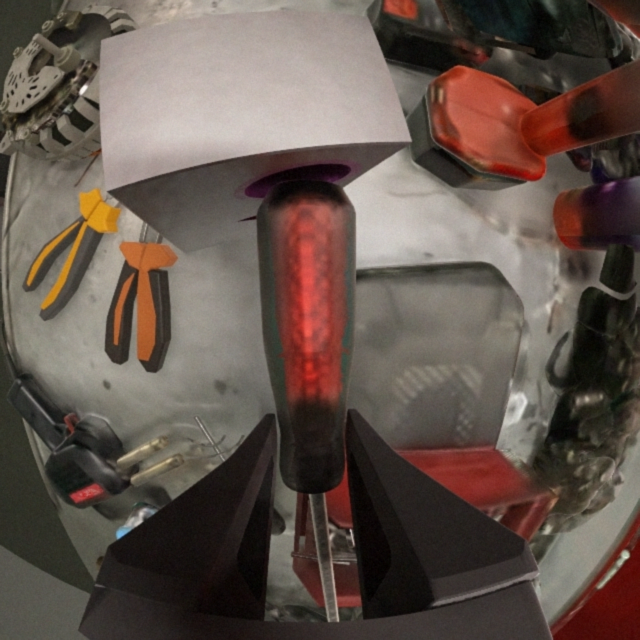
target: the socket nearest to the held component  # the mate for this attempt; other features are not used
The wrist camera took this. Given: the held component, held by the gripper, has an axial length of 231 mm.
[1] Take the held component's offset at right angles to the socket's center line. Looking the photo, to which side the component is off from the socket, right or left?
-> Right
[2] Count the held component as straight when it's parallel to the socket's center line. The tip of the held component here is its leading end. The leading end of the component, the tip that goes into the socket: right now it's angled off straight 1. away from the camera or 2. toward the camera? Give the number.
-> 1
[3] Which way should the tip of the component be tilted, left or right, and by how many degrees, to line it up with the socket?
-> Left, 9.3 degrees
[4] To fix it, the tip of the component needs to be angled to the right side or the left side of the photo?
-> It needs to be angled to the left side.
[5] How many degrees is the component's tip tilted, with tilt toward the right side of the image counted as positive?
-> 9.3°
